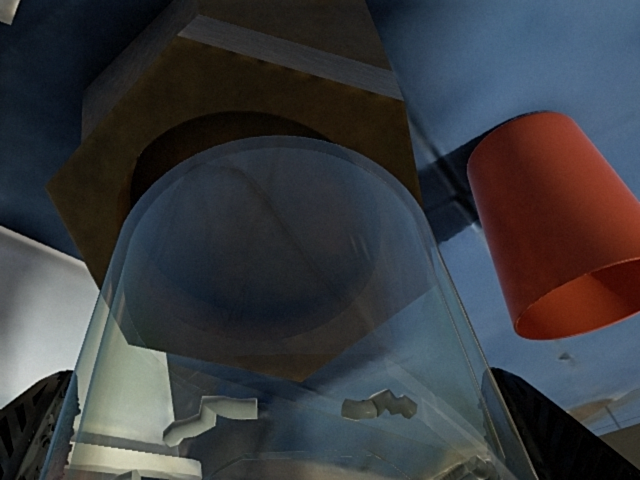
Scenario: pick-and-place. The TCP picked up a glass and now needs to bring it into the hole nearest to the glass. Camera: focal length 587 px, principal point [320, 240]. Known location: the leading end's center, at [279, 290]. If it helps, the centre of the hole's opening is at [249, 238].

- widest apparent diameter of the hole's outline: 266 px
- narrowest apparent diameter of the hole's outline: 227 px
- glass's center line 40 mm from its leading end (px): [287, 420]
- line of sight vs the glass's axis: 34°
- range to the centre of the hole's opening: 17.5 cm
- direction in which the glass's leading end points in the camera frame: [-0.10, -0.48, 0.87]
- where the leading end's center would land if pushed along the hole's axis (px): [288, 209]

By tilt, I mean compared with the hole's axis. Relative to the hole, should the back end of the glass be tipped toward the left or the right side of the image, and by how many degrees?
Toward the left side, 6 degrees

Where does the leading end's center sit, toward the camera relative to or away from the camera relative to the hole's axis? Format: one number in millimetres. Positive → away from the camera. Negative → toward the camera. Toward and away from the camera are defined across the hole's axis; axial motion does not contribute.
-11.9

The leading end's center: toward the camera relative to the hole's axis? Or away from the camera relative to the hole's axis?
toward

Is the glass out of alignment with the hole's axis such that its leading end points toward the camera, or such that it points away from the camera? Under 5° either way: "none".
none

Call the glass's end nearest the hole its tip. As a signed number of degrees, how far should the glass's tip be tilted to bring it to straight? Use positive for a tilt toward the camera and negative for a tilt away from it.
+3°
